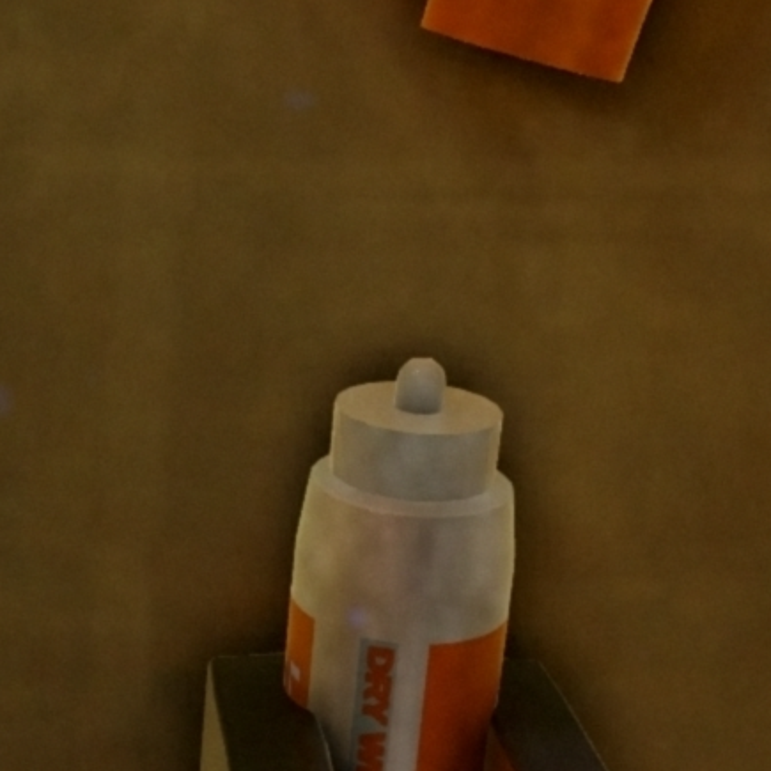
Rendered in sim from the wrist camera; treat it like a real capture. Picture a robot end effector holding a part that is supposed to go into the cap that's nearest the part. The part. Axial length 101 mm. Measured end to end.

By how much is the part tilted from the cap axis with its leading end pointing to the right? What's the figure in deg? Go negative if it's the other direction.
-11

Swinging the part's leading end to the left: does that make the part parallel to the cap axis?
no

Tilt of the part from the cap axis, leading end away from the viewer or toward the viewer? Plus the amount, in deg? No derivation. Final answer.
toward, 6°

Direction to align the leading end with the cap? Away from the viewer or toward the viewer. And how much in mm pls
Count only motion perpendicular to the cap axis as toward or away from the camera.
Hard to tell from this view: probably between 1 mm away and 16 mm away. I'd look again from closer, or from another side.
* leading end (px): (423, 358)
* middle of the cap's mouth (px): (520, 53)
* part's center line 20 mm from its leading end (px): (398, 598)
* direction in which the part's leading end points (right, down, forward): [0.03, -0.93, -0.38]

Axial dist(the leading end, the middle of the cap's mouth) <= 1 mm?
no
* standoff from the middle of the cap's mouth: 23 mm
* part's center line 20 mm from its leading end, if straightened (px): (346, 596)
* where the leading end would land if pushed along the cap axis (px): (521, 56)
